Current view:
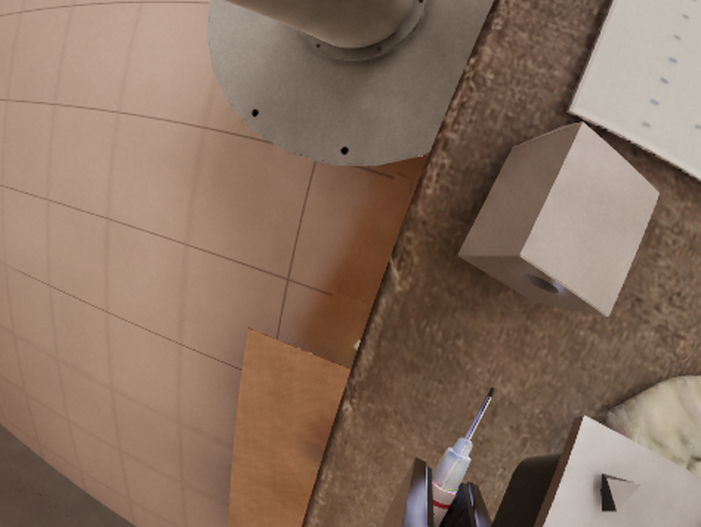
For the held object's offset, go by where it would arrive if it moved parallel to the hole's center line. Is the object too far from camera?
Yes
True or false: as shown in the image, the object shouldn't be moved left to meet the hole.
False
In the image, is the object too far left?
No
